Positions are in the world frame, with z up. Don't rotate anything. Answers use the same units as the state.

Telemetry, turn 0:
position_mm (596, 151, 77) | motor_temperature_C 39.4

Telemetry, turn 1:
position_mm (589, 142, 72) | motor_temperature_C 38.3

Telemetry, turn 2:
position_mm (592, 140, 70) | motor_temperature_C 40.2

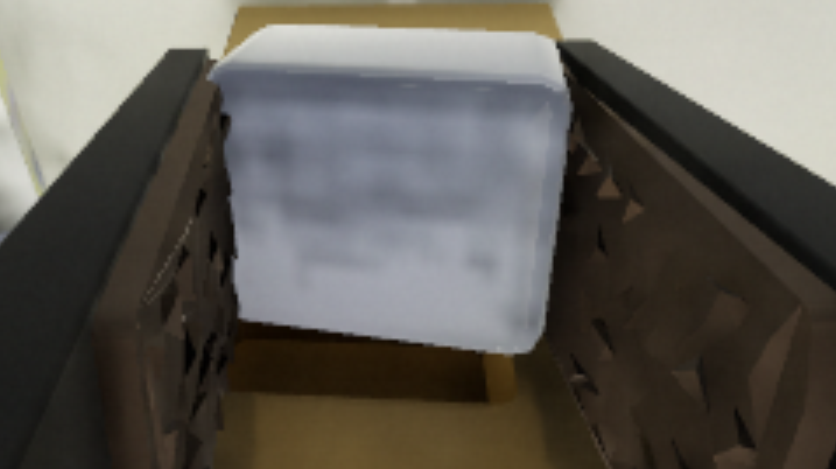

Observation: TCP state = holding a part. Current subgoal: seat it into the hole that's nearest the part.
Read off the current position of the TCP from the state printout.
(592, 140, 70)
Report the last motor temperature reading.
40.2 C
